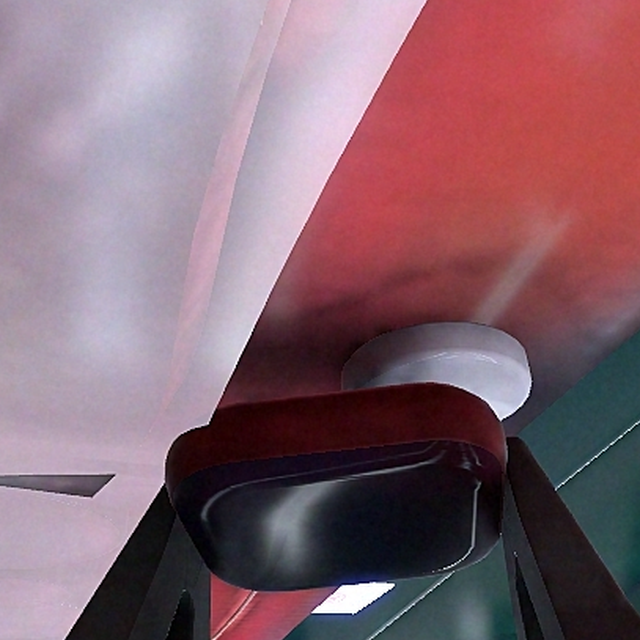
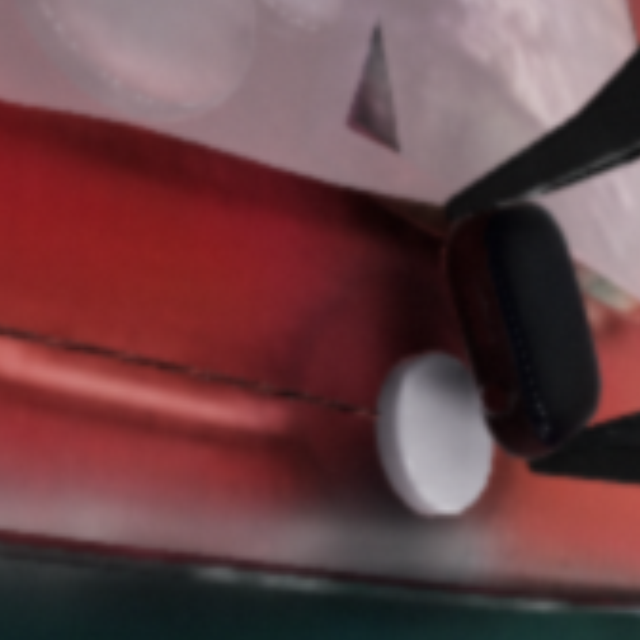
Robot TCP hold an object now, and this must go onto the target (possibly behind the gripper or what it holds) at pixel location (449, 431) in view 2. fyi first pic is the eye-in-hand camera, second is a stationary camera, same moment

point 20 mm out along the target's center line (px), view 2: (540, 416)
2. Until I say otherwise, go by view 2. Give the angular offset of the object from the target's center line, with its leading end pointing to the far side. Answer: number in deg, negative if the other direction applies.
-7
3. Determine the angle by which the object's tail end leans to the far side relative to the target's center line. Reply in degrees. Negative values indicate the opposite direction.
7
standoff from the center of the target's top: 10.8 mm
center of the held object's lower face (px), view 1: (341, 456)
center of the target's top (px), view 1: (437, 401)
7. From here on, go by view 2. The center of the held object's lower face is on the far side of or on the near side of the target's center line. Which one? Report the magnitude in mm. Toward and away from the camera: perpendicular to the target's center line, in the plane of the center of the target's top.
far side, 6.2 mm
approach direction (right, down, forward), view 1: [-0.07, -0.81, 0.59]
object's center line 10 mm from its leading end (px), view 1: (345, 522)
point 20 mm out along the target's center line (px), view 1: (455, 528)
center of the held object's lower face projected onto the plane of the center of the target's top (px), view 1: (337, 387)
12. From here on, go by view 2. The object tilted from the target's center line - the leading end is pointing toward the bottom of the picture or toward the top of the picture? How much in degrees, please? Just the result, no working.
down, 1°
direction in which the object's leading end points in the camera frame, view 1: [-0.07, -0.73, 0.69]
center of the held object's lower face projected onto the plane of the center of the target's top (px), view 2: (452, 343)
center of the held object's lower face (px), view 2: (498, 332)
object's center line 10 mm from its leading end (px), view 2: (547, 320)
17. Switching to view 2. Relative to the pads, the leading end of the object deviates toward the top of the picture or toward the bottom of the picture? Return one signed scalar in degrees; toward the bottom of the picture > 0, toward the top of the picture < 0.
-1
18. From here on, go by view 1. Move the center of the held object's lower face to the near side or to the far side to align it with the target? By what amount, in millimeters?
far side, 8.1 mm
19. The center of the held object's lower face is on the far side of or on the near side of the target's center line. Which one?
near side
